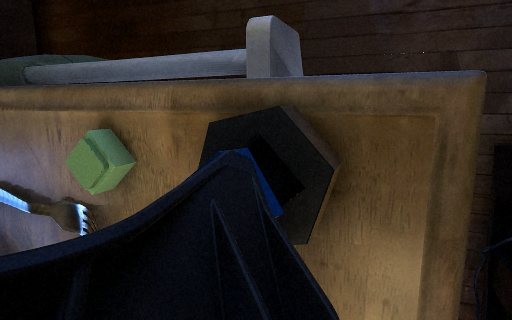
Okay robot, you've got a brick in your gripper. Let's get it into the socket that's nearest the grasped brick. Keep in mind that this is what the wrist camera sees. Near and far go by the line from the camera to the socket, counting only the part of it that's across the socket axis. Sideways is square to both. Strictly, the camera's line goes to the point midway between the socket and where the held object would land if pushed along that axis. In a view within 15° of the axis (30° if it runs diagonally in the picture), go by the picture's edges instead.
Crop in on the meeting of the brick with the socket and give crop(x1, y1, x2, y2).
crop(170, 90, 380, 300)
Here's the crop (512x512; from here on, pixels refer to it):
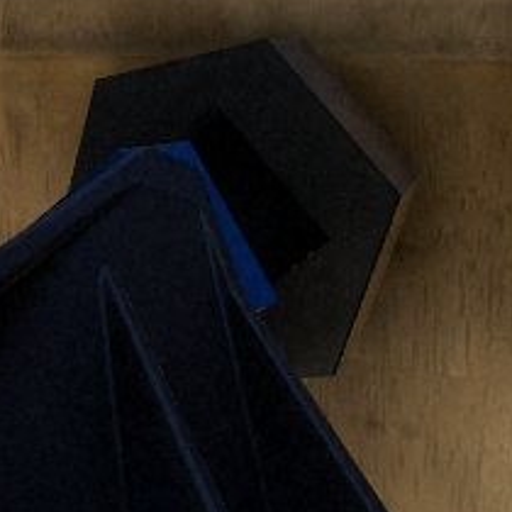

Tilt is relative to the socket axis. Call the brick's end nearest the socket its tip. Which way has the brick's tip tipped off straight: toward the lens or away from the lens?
Toward the lens, by 8°.

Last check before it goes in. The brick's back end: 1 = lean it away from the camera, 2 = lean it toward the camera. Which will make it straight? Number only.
2

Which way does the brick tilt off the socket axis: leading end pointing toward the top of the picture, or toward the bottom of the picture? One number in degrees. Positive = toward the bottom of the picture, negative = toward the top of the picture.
8

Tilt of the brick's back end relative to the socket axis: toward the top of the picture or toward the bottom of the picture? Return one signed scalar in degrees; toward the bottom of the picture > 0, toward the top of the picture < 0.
-8

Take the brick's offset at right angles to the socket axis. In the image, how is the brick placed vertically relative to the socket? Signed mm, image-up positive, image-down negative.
-2 mm

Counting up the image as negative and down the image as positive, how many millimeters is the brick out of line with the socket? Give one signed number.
+2 mm

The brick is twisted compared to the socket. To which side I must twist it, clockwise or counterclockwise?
Counterclockwise

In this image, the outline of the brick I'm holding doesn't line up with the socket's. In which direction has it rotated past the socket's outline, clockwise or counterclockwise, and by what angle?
Clockwise, 7°.

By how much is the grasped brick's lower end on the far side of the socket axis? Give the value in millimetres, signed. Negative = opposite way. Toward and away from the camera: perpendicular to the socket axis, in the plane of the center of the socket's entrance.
0

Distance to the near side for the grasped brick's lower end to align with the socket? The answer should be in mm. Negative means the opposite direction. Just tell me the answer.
0

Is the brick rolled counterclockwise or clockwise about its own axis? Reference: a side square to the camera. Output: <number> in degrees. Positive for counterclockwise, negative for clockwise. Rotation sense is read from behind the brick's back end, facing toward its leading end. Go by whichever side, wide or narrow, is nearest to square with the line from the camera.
13
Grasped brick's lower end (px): (172, 259)
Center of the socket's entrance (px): (210, 223)
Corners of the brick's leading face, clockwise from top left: (82, 225), (190, 139), (278, 299), (155, 371)
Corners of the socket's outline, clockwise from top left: (102, 209), (214, 100), (330, 239), (205, 339)
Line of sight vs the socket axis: 26°
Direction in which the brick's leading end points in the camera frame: [0.56, -0.10, 0.82]
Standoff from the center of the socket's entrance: 21 mm
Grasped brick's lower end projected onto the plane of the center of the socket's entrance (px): (216, 233)
